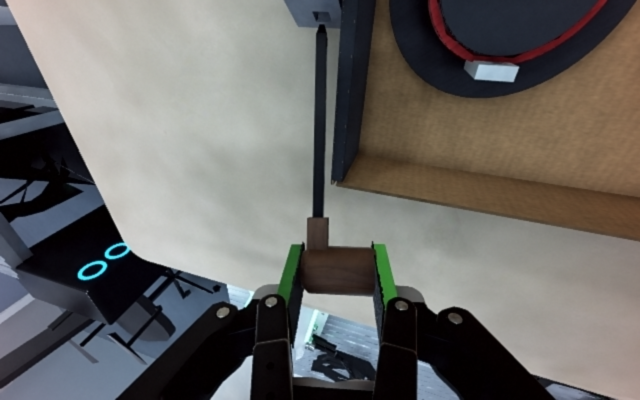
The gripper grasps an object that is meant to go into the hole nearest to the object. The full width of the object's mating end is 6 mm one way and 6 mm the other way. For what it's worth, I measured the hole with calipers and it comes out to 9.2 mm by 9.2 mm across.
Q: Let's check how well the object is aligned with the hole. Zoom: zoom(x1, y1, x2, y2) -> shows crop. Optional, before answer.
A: zoom(270, 0, 370, 100)
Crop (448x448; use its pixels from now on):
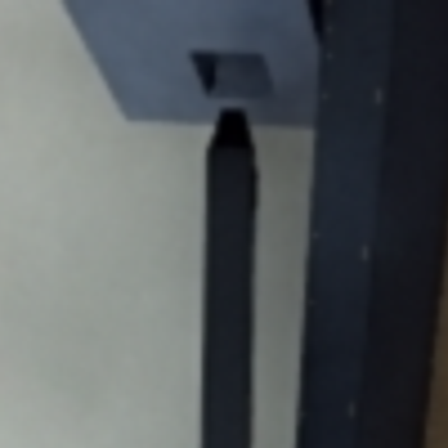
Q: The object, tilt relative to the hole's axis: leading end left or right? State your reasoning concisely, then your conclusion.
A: Leading end at [233, 114]
30 mm back along its center line: [228, 356]
If it were straight, that would be at [191, 361]
The difference has a component of 35.4 px right
At about 8.1 px/mm, that's 35.4 / 8.1 = 4.4 mm
Its rear end leans asin(4.4 / 30) = 8° that way, so its leading end points left
So: left
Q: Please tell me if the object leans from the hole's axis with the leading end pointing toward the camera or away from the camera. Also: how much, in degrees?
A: away, 6°
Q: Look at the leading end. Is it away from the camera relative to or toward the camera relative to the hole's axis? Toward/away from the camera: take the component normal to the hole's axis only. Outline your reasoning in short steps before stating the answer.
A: Leading end at [233, 114], hole at [234, 76]
Gap along the axis ≈ 3.0 mm
Pushed straight in, it lands at [237, 89]
Its miss has a component of 12.2 px away from the camera
Scale that way ≈ 4.79 px/mm
Offset = 12.2 / 4.79 = 2.5 mm
So: away
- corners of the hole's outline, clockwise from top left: [187, 50], [262, 52], [278, 100], [207, 98]
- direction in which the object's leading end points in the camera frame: [0.02, -1.00, 0.01]
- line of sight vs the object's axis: 56°
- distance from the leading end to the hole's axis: 2.6 mm
